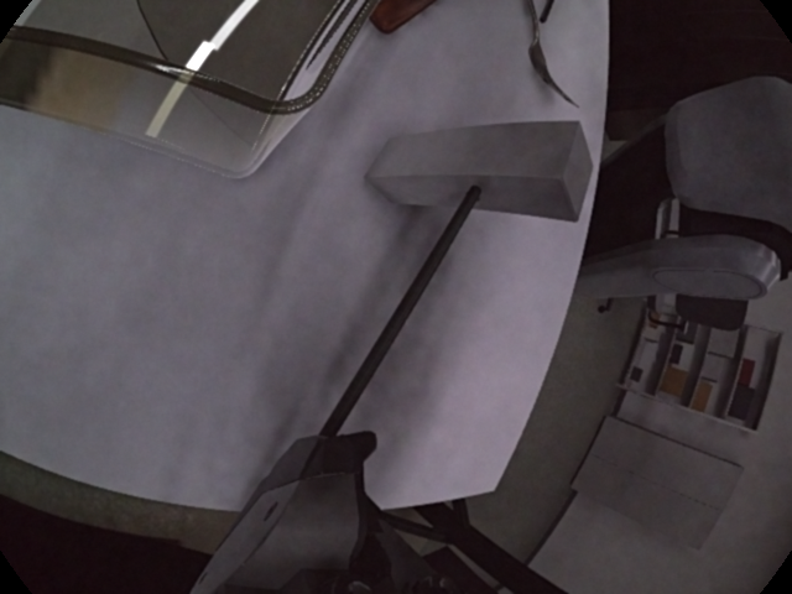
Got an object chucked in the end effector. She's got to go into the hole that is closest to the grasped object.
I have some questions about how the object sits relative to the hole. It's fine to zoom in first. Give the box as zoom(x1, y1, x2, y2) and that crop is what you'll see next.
zoom(390, 120, 520, 250)
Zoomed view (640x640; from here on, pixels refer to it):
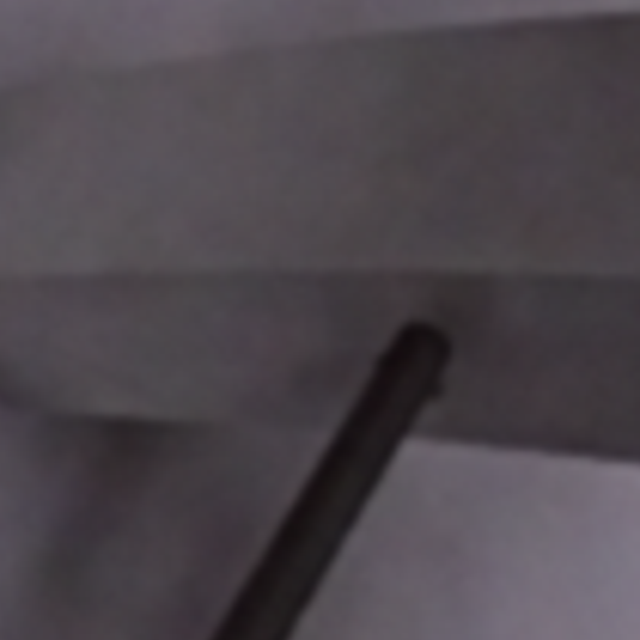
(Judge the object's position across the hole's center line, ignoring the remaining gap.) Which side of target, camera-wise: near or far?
Near.
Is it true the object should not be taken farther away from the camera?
No
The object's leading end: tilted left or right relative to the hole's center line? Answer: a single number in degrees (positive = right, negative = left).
3.6
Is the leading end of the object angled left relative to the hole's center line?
No
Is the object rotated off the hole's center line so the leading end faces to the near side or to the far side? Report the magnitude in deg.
Near side, 0.2°
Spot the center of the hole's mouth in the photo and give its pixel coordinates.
(409, 376)
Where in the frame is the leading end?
(431, 331)
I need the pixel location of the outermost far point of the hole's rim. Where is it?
(401, 392)
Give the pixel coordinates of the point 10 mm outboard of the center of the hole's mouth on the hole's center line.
(352, 490)
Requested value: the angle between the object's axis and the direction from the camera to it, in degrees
59.9°
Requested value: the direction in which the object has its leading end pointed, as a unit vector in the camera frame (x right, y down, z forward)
[0.52, -0.85, 0.11]
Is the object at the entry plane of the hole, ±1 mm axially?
Yes
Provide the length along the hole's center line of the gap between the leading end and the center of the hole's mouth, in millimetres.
0.3 mm
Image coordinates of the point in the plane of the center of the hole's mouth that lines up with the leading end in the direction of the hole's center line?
(433, 328)
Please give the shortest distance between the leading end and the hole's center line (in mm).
7.7 mm
